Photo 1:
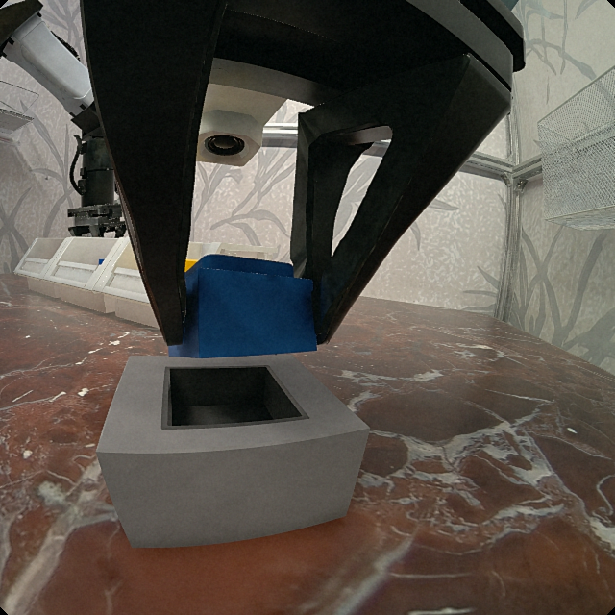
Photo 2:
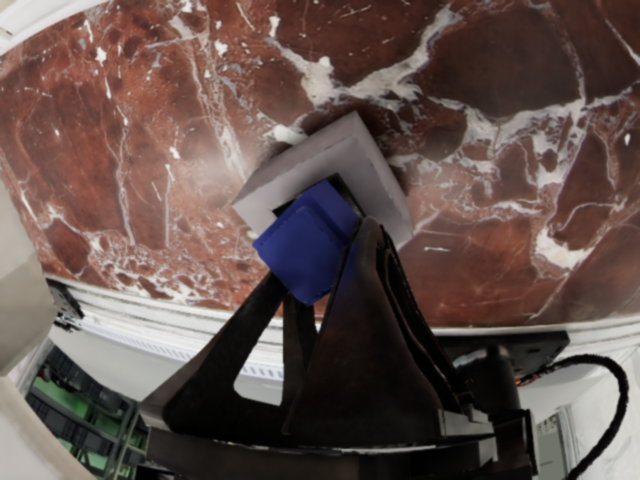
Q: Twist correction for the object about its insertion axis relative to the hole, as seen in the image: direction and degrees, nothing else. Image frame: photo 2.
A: clockwise 14.6°
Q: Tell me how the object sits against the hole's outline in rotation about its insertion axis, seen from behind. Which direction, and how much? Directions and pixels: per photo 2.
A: Counterclockwise, 14.6 degrees
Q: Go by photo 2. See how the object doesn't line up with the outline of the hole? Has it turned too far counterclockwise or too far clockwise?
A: counterclockwise
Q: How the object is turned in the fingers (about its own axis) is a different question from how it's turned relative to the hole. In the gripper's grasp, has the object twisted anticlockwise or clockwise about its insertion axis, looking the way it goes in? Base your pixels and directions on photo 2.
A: Anticlockwise
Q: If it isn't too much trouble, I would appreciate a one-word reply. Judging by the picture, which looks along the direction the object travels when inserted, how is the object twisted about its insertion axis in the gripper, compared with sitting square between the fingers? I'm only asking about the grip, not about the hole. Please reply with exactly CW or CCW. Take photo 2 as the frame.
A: CCW
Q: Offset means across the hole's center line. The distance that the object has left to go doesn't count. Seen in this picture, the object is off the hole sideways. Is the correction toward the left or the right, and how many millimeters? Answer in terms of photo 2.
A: Toward the left, 1.4 mm
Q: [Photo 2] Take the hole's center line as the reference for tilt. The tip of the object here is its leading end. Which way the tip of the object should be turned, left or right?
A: It should be turned to the left.
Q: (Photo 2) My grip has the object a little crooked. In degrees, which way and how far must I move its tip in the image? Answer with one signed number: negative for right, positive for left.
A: 14.6°
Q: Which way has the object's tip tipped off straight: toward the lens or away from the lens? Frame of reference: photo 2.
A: Away from the lens, by 13.6°.
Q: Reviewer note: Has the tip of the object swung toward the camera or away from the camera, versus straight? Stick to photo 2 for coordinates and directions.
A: The tip has swung 13.6° away from the camera.
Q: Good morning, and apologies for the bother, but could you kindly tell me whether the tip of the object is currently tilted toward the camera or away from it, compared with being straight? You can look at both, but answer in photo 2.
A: Away
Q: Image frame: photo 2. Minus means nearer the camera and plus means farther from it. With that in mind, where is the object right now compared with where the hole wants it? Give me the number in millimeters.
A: -2.6 mm
